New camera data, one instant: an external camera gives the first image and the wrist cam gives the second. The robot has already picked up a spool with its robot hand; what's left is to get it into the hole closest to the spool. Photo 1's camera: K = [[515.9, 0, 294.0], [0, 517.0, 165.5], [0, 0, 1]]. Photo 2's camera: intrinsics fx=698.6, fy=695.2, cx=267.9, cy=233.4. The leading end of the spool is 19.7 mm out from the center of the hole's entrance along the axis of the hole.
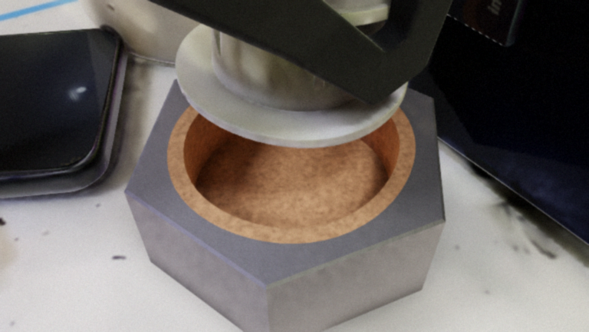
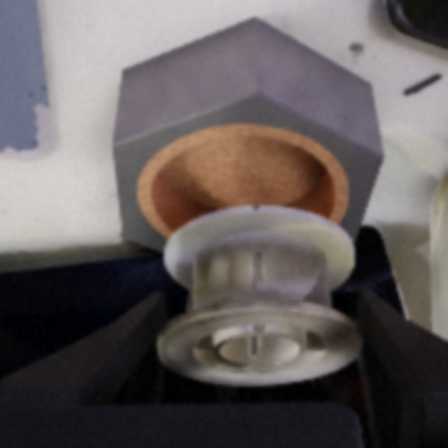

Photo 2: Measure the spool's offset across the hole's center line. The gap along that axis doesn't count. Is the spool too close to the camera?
No.
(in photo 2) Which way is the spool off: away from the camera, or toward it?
away
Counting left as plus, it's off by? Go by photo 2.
-4.5 mm
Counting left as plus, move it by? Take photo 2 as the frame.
4.5 mm
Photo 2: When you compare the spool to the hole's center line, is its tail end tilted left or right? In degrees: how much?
Left, 1.3°
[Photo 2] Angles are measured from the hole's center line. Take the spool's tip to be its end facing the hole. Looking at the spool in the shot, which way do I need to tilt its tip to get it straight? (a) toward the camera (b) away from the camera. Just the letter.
b
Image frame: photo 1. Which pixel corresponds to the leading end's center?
(293, 68)
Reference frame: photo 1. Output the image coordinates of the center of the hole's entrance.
(292, 139)
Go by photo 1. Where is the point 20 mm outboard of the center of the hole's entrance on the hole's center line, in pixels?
(291, 81)
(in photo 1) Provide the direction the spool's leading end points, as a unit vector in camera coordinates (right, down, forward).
[-0.08, 0.69, 0.72]
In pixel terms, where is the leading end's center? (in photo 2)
(261, 257)
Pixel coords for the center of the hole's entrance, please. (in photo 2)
(245, 201)
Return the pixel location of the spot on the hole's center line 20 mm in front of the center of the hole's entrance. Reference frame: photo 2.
(246, 253)
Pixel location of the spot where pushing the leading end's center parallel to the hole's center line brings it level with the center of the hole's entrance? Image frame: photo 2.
(259, 207)
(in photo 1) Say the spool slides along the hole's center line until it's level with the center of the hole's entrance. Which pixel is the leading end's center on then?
(294, 126)
